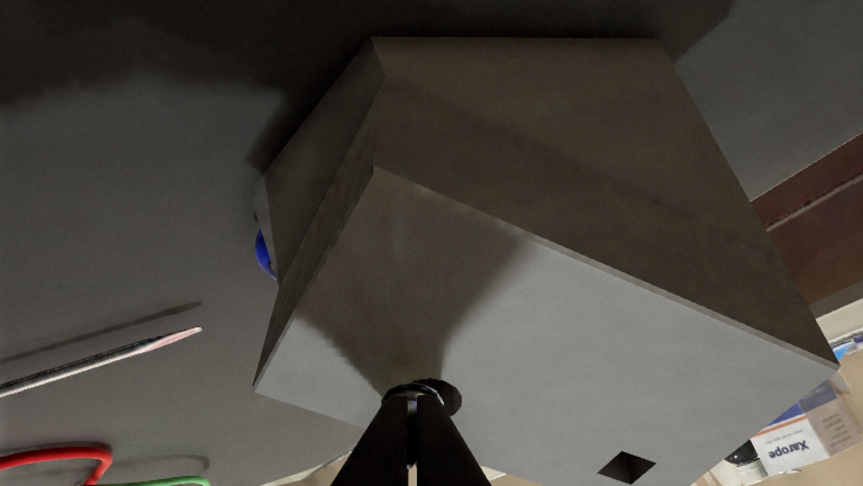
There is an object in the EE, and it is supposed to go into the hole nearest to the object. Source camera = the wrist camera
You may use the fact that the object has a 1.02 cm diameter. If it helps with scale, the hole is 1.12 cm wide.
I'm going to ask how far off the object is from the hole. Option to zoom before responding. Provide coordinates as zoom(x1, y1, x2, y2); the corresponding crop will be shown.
zoom(310, 310, 480, 480)
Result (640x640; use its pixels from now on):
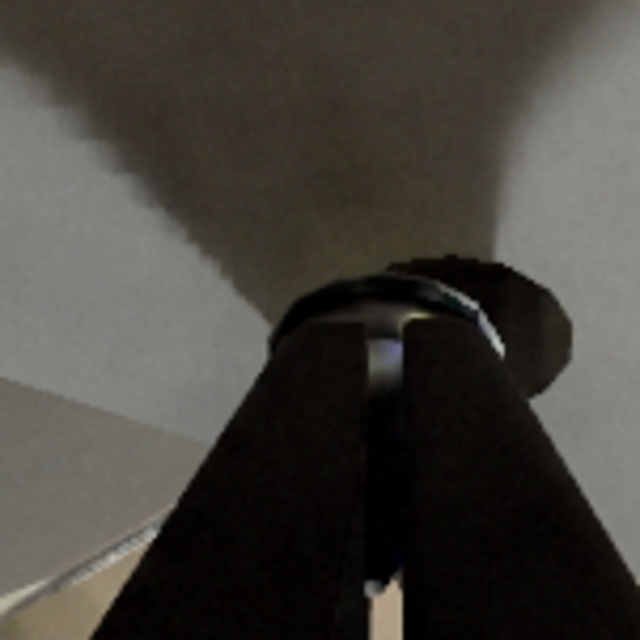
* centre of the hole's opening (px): (449, 339)
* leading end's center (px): (386, 331)
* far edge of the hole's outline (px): (445, 418)
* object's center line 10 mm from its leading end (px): (376, 528)
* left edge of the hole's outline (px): (323, 334)
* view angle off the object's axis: 51°
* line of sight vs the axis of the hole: 51°
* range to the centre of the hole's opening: 12.5 cm
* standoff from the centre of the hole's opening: 2.4 mm
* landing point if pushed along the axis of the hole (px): (388, 287)

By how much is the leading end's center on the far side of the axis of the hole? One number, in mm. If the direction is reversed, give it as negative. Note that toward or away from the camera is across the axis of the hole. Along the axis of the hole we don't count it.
-3.3

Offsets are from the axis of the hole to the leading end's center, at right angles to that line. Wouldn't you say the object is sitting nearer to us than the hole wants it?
Yes
